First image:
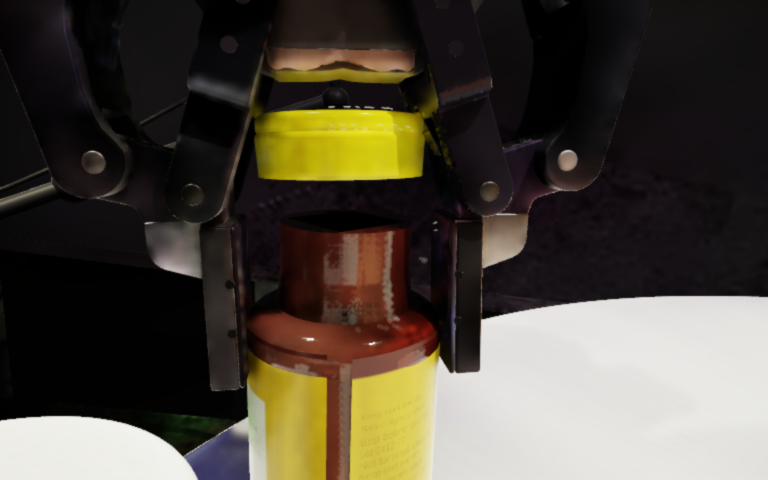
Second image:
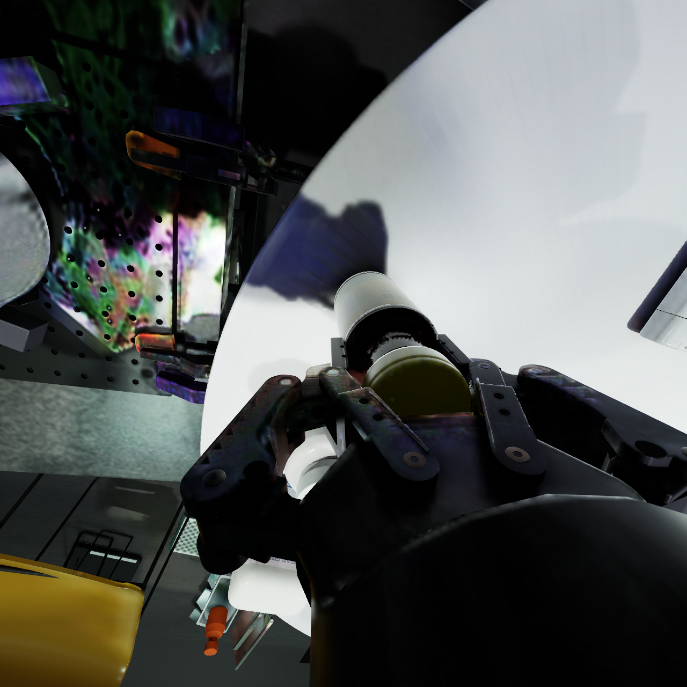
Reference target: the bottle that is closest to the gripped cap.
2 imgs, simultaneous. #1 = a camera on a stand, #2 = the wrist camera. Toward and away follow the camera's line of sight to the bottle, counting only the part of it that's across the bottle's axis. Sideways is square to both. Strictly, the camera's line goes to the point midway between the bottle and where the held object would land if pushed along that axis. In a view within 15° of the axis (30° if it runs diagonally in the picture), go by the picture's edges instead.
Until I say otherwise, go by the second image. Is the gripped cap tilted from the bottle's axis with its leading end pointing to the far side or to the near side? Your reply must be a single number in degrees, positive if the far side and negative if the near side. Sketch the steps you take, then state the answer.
Leading end at (409,390)
10 mm back along its center line: (415,404)
If it were straight, that would be at (416,405)
The difference has a component of 1.1 px to the near side
At about 2.07 px/mm, that's 1.1 / 2.07 = 0.5 mm
Its back end leans asin(0.5 / 10) = 3° that way, so its leading end points to the far side
Final answer: 3
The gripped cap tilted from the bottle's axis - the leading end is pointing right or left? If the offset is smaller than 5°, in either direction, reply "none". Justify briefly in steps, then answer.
Leading end at (409,390)
10 mm back along its center line: (415,404)
If it were straight, that would be at (416,405)
The difference has a component of 0.2 px left
At about 2.66 px/mm, that's 0.2 / 2.66 = 0.1 mm
Its back end leans asin(0.1 / 10) = 1° that way, so its leading end points right
Final answer: none
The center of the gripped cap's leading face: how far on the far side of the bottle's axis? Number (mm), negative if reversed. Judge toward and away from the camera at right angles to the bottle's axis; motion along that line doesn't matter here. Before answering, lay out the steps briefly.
The second image: leading end at (409,390), bottle at (404,378)
The first image: leading end at (341,175), bottle at (346,220)
Let g be the gap along the axis, d the offset away from the second image's camera, and s the offset to the right in the second image
s ≈ -0.6 mm
In the second image it looks 5.0 mm out along the axis: 0.59 g + 0.81 d = 5.0
In the first image it looks 10.9 mm out along the axis: 0.98 g - 0.16 d + 0.09 s = 10.9
Solving: g = 10.9 mm, d = -1.8 mm
Final answer: -1.8
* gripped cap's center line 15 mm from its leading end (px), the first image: (340,112)
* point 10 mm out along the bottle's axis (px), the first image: (346,179)
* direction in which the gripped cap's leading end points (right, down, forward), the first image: [0.01, 0.98, 0.18]
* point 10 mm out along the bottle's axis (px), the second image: (411,391)
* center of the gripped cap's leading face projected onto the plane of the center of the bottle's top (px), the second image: (402,376)
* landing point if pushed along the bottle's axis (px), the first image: (340,219)
